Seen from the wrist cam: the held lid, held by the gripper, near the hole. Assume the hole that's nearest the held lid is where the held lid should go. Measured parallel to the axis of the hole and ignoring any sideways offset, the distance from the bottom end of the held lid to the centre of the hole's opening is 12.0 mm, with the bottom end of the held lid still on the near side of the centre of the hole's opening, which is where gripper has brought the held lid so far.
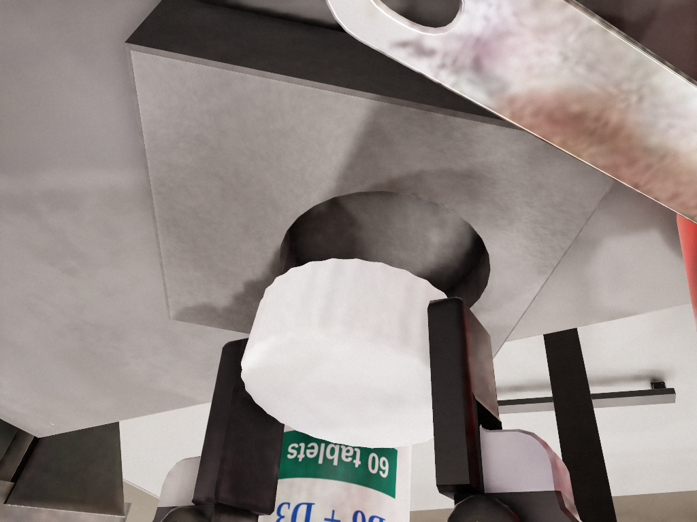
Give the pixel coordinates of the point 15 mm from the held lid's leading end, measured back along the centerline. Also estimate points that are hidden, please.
[351, 382]

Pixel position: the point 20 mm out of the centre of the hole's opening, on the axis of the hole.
[376, 337]

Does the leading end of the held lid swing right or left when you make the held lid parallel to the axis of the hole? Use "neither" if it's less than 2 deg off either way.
left

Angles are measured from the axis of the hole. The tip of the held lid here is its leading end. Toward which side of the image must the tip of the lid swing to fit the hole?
Left

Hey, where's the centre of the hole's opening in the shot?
[382, 272]

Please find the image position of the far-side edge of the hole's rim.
[375, 332]

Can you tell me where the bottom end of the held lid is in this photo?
[360, 329]

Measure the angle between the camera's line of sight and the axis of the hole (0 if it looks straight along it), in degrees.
48.3 deg

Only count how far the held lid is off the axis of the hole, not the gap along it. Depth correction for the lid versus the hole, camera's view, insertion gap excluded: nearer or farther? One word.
nearer

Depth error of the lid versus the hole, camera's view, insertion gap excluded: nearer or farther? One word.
farther

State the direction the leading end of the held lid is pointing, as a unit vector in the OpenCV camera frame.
[0.16, -0.72, 0.68]

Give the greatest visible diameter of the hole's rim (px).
211 px

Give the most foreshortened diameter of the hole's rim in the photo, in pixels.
141 px

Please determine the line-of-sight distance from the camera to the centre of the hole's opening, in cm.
13.4 cm

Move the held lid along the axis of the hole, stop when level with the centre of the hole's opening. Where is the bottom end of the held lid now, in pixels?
[365, 292]
